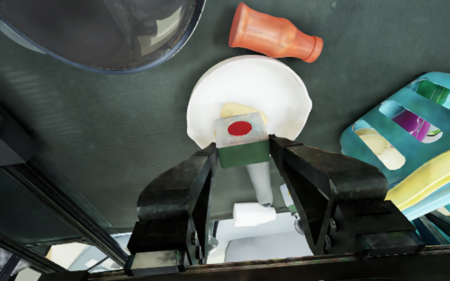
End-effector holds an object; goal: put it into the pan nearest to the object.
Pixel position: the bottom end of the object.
(238, 125)
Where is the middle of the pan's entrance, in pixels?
(248, 119)
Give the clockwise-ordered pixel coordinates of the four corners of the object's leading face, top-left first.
(215, 118), (259, 111), (260, 131), (219, 138)
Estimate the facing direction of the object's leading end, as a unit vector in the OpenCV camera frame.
[-0.06, -0.63, 0.77]
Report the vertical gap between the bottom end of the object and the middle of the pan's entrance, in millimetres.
22 mm
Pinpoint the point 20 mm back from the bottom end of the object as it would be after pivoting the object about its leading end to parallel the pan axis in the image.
(241, 140)
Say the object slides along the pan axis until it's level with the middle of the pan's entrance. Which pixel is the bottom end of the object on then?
(235, 111)
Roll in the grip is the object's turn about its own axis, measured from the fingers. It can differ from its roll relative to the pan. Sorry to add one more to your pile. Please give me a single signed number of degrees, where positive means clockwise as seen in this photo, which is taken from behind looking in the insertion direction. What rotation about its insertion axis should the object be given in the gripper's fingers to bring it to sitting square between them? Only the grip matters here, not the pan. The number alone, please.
4
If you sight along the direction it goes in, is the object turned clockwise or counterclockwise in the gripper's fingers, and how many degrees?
Counterclockwise, 4 degrees
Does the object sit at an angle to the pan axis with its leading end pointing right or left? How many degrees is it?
0°
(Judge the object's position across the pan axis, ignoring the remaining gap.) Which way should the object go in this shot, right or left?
It should go right.
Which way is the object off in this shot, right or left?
It's off to the left.
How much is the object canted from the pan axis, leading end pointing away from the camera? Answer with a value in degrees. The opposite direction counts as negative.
0
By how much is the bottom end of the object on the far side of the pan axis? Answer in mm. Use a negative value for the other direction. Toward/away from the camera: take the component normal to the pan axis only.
-12
